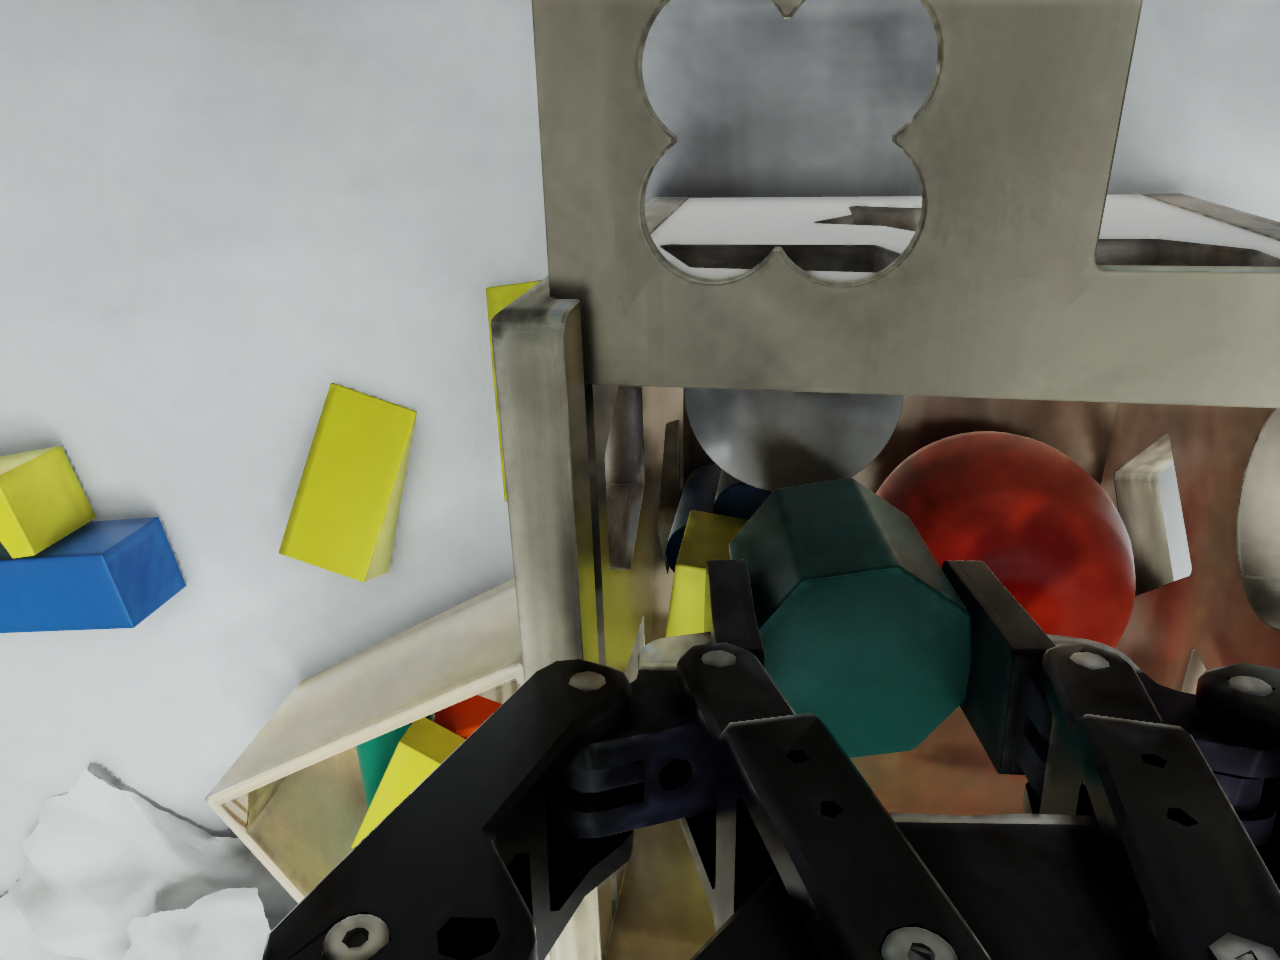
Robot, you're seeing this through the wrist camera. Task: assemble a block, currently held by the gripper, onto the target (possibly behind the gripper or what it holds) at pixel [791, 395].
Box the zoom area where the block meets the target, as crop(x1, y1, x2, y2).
crop(550, 120, 1240, 810)
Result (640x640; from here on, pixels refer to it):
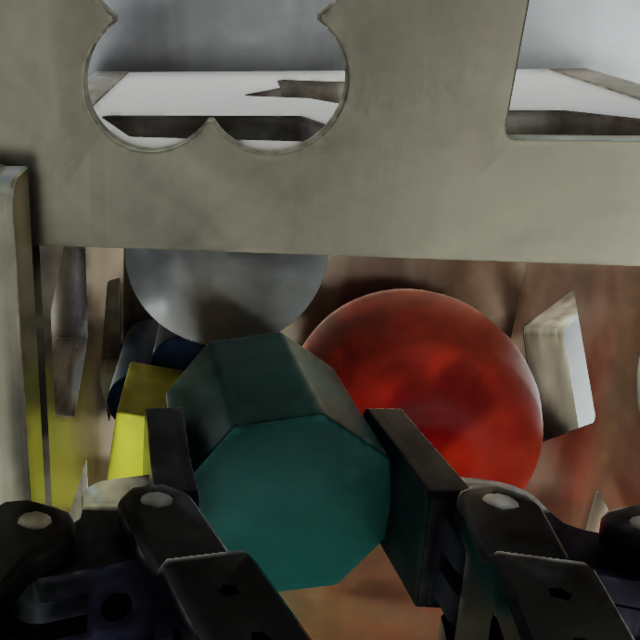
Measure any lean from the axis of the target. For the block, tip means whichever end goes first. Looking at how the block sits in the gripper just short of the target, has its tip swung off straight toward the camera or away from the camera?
Its tip has swung 2° away from the camera.
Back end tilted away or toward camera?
toward
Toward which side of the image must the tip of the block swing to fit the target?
Right
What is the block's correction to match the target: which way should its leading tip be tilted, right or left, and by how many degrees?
Right, 8 degrees
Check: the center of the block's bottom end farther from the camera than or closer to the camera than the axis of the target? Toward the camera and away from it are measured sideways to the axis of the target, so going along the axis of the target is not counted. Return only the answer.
Farther
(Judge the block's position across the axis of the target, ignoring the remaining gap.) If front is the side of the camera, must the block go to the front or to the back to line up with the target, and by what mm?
To the front, 27.1 mm.
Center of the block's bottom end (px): x=252, y=410
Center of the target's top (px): x=223, y=255
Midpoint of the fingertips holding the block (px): x=267, y=450
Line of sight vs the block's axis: 28 deg
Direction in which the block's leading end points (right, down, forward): [0.03, -0.36, 0.93]
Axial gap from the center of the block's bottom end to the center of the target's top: 31.5 mm
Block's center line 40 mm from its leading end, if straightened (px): x=255, y=515
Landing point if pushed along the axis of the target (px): x=250, y=352
